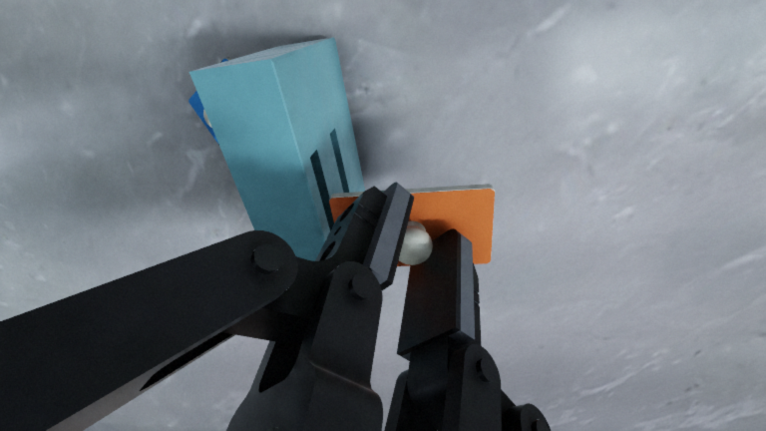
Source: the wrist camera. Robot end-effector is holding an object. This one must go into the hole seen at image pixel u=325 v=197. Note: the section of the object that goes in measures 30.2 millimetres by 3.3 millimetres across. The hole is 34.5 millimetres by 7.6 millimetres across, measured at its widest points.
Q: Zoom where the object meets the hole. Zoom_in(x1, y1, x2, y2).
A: zoom_in(260, 90, 560, 390)
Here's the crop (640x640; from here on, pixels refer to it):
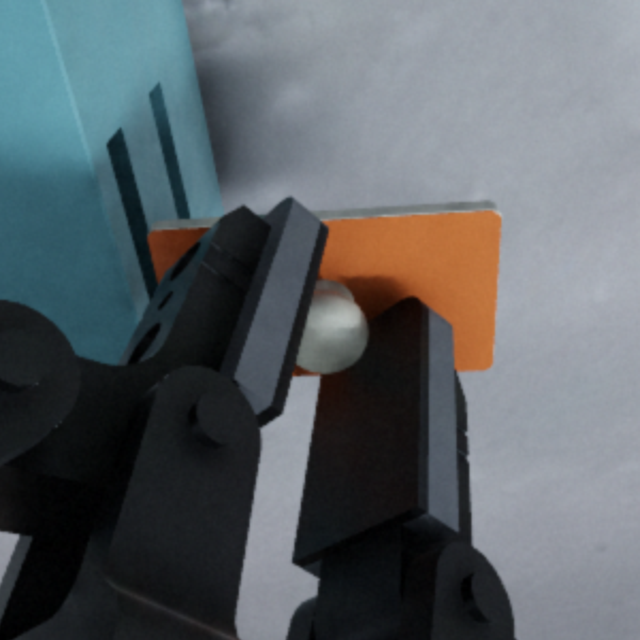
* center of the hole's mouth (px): (139, 228)
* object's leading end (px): (165, 304)
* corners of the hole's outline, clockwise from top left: (121, 126), (166, 298), (155, 322), (105, 143)
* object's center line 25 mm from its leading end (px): (315, 298)
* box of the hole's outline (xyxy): [105, 126, 166, 322]
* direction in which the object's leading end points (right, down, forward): [-0.99, 0.05, 0.14]
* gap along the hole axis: 5.2 mm
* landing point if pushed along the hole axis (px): (135, 305)

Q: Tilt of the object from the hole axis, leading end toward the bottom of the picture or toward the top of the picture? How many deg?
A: 0 degrees

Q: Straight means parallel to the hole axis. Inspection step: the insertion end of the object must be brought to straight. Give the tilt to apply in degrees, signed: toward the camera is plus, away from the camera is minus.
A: -4°

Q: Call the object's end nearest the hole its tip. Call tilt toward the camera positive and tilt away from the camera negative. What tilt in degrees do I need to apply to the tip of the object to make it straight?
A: -4°

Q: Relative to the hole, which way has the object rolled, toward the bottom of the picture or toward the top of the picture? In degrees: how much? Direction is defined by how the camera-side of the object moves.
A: 0 degrees

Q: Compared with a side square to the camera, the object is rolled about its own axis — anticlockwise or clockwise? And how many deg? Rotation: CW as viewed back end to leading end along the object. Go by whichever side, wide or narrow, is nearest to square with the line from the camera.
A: anticlockwise, 34 degrees
